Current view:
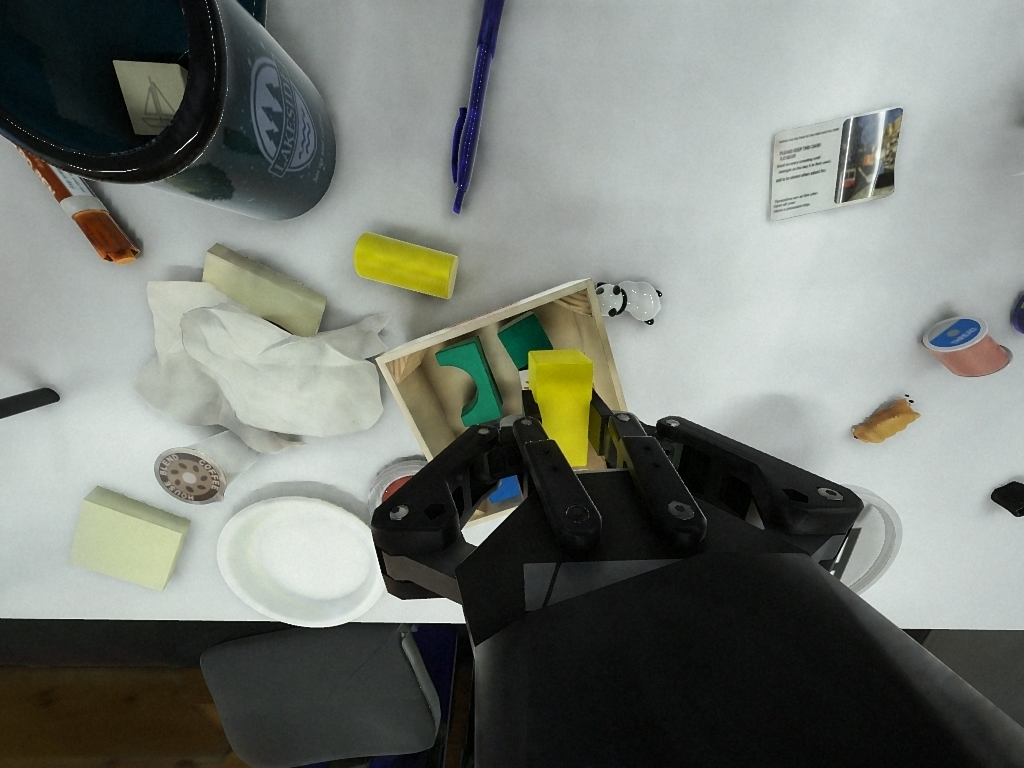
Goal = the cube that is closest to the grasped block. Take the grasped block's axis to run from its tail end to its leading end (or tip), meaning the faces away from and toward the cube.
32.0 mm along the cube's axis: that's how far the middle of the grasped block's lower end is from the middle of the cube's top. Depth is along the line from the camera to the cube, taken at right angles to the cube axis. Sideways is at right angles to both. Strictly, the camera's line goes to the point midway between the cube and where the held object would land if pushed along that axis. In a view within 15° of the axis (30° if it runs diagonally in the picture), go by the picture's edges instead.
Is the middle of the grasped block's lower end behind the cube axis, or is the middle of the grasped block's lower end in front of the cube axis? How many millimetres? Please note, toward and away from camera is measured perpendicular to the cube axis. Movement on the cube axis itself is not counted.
2.6 mm in front
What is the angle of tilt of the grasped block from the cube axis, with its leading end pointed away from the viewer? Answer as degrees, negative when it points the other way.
-2
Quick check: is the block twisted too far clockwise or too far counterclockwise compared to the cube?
clockwise
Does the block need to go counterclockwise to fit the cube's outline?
Yes
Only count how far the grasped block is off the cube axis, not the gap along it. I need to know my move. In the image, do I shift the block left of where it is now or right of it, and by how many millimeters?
Left of it, 2.6 mm
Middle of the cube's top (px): (543, 387)
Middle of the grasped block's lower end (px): (552, 397)
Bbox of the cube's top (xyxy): [518, 362, 567, 410]
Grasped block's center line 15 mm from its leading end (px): (556, 408)
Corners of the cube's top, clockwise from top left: (518, 370), (561, 362), (567, 402), (525, 410)
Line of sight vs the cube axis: 20°
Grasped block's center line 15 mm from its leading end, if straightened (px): (556, 407)
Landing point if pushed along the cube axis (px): (545, 382)
